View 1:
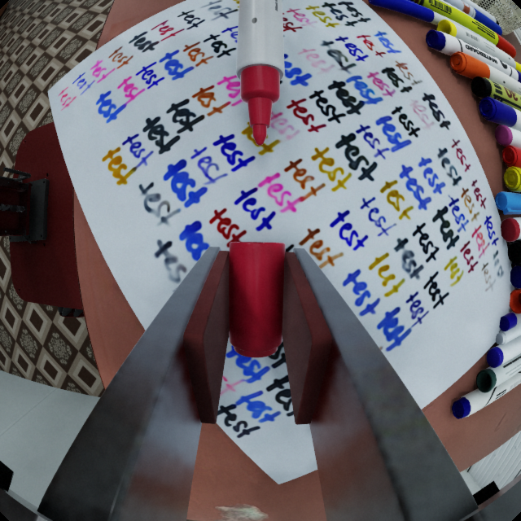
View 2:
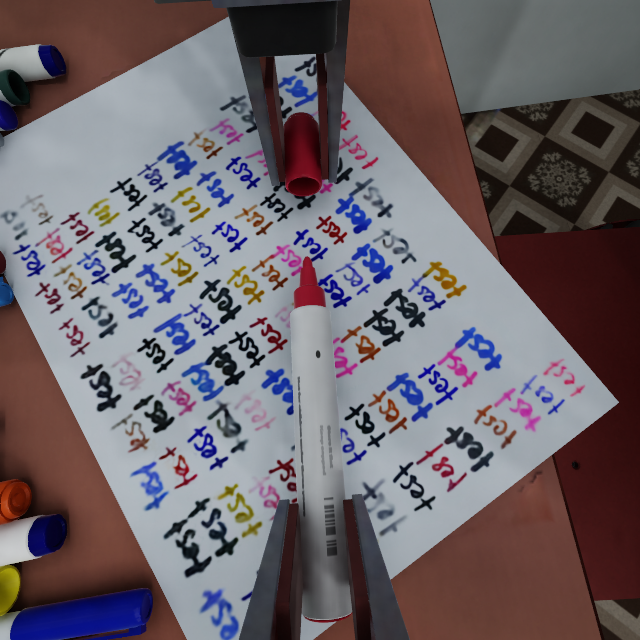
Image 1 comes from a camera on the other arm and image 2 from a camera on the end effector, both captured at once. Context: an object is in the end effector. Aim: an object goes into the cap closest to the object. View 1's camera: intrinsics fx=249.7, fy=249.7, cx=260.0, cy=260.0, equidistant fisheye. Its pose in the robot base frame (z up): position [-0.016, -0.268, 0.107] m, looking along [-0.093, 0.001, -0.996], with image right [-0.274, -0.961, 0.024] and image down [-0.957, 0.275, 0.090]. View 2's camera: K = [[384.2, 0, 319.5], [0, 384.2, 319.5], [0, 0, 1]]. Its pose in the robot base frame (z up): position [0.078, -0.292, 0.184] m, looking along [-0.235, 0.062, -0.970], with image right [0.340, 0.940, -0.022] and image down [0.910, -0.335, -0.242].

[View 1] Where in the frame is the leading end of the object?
(259, 146)
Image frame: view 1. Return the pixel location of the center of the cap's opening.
(257, 242)
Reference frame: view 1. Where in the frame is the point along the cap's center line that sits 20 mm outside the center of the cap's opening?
(258, 175)
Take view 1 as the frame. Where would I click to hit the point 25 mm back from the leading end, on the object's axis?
(260, 79)
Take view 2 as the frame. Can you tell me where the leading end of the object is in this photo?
(307, 256)
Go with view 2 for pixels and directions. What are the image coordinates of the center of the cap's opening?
(303, 186)
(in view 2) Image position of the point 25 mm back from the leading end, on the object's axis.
(310, 309)
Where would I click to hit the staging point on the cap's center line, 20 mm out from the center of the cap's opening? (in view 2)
(305, 228)
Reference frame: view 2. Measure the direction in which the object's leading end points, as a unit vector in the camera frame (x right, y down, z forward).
[-0.06, -0.93, 0.37]
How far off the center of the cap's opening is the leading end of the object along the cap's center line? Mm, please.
31 mm
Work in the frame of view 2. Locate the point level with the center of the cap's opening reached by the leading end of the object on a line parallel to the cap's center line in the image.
(304, 192)
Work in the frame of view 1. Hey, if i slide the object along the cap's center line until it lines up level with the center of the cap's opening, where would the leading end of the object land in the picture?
(257, 242)
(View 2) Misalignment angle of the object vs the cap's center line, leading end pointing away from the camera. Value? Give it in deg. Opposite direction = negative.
8
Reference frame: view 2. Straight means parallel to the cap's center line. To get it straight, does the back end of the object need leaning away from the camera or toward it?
Away from the camera
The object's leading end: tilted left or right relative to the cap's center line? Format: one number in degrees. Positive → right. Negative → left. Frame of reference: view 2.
-1
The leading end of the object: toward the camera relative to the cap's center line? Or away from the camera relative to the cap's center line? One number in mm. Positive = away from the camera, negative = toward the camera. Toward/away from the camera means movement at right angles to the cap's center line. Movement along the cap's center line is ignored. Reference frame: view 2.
4
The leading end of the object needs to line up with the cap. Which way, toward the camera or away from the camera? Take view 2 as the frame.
Toward
